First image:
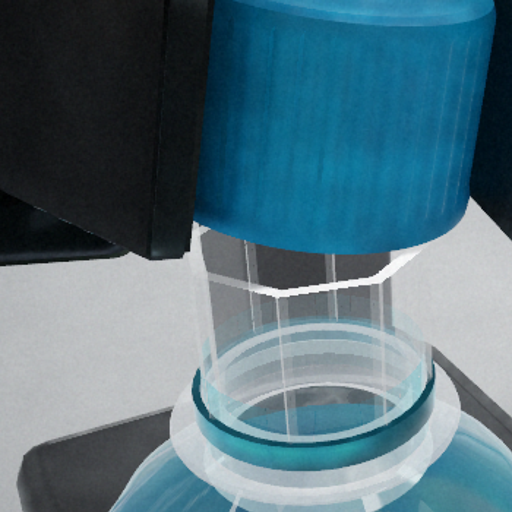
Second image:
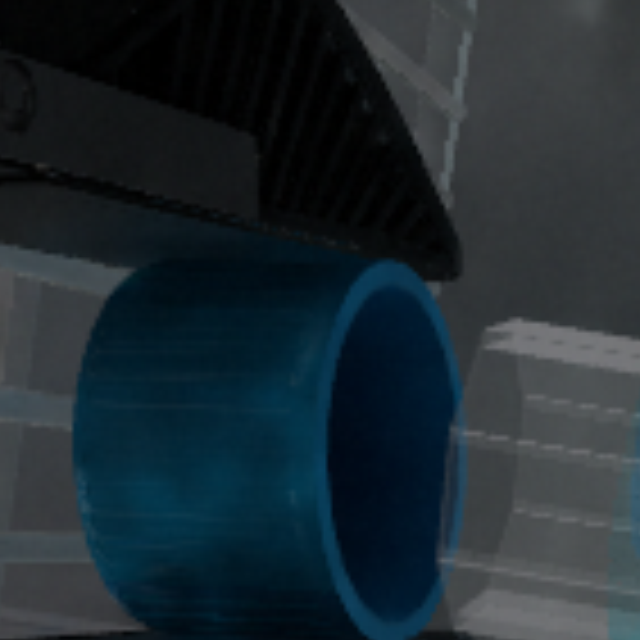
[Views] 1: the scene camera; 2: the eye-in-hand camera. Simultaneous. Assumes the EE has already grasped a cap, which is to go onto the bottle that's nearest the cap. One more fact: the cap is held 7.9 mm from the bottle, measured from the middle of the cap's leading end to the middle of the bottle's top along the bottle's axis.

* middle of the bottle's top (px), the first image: (306, 239)
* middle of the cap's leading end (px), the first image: (310, 178)
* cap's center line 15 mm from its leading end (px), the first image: (328, 29)
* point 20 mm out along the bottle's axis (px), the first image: (293, 49)
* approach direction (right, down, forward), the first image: [0.00, 0.90, 0.44]
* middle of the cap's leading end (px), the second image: (399, 456)
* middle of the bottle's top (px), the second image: (484, 473)
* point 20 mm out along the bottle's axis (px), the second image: (238, 432)
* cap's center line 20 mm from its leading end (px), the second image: (165, 450)
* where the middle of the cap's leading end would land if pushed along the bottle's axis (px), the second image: (494, 471)
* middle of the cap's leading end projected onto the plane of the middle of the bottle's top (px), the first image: (315, 250)

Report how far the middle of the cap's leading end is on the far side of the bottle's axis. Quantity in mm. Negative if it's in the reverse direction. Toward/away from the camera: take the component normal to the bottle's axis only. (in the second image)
+3.1

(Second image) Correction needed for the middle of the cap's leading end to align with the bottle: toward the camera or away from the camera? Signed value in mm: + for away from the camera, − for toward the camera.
-3.1

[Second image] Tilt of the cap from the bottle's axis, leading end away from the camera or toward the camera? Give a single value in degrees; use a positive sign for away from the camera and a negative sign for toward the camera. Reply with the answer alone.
-5.8

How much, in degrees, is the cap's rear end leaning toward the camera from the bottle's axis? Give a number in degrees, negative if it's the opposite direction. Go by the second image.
-5.8

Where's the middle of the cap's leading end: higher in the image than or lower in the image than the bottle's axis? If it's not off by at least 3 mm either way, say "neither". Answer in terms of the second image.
neither

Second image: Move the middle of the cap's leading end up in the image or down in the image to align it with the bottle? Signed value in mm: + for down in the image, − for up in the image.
+0.3

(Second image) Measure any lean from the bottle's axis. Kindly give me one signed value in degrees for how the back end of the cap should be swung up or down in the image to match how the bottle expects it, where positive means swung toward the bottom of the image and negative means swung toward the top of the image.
-7.7°

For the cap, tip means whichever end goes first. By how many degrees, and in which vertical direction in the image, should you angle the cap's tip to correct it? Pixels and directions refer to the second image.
7.7° down

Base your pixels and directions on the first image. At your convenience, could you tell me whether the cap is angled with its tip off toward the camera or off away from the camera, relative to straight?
Away

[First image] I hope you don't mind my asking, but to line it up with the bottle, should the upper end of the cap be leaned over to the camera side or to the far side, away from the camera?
Far side
